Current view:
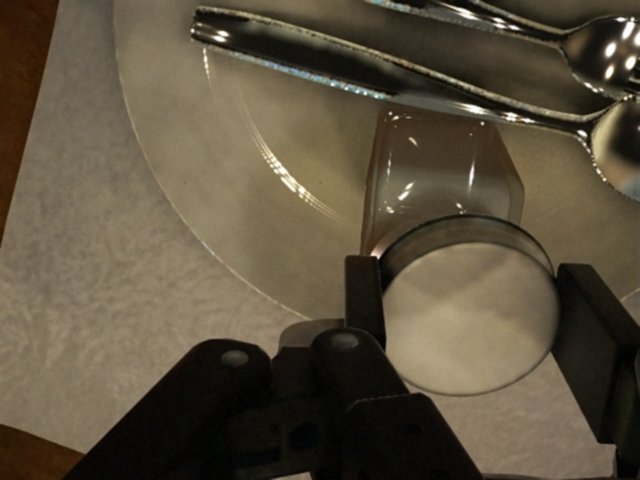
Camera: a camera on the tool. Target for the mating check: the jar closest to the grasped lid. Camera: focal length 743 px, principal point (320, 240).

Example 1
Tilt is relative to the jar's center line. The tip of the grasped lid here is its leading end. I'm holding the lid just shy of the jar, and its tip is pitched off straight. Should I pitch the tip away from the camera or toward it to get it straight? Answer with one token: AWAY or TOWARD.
AWAY
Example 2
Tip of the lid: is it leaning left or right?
Left.
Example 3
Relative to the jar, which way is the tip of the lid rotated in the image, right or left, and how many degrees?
Left, 5 degrees
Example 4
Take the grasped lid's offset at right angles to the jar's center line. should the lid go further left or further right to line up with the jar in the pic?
further left
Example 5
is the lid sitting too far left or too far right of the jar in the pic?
too far right
